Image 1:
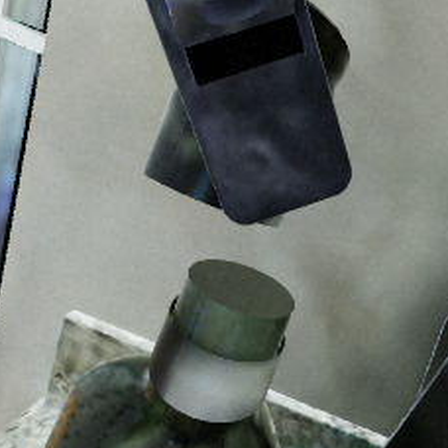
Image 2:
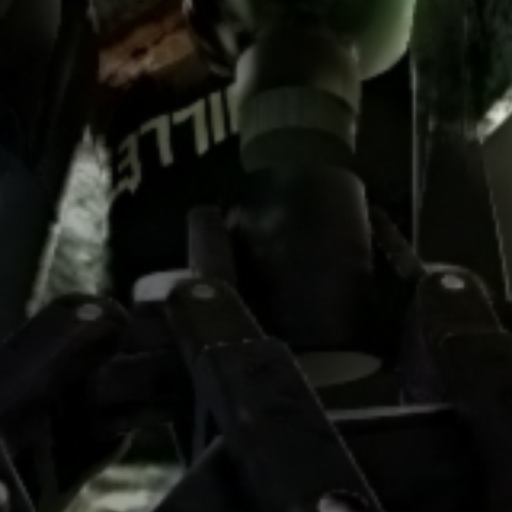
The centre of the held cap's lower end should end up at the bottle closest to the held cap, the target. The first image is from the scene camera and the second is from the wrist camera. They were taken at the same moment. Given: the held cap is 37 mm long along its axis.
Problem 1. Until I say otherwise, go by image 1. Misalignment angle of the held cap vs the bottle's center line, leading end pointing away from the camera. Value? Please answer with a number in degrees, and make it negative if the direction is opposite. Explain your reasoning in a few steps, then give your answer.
If it were straight, the held cap would be seen about 78° from end-on
It's seen about 85° from end-on
Its back end leans 85 - 78 = 7° away from the camera, so its leading end points toward the camera
Answer: -7
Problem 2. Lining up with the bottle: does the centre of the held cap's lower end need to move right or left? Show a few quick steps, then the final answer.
Leading end at [214, 199], bottle at [243, 285]
Gap along the axis ≈ 18.6 mm
Pushed straight on, it lands at [189, 274]
Its miss has a component of 54.3 px left
Scale that way ≈ 4.21 px/mm
Offset = 54.3 / 4.21 = 12.9 mm
Answer: Right
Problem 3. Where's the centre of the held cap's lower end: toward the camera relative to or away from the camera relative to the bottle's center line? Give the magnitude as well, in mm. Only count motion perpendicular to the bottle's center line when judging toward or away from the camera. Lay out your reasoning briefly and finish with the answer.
Image 1: leading end at [214, 199], bottle at [243, 285]
Image 2: leading end at [291, 198], bottle at [297, 160]
Let g be the gap along the axis, d the offset away from image 1's camera, and s the offset to the right in image 1
s ≈ -12.9 mm
In image 1 it looks 15.0 mm out along the axis: 0.91 g + 0.4 d + 0.03 s = 15.0
In image 2 it looks -1.1 mm across the axis (right is positive): 0.98 d - 0.21 s = -1.1
Solving: g = 18.6 mm, d = -3.9 mm
Answer: Toward, 3.9 mm
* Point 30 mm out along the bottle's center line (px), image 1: [287, 169]
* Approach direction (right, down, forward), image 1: [-0.35, 0.91, 0.24]
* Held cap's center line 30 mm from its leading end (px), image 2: [304, 335]
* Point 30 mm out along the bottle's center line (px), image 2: [294, 274]
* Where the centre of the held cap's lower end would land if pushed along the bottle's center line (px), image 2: [292, 127]
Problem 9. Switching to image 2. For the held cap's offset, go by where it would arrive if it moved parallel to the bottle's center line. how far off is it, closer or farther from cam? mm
closer, 13.4 mm
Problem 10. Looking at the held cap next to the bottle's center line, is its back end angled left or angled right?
Right
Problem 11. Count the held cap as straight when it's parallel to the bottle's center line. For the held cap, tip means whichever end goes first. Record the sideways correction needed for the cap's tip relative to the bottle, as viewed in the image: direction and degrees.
Right, 7°
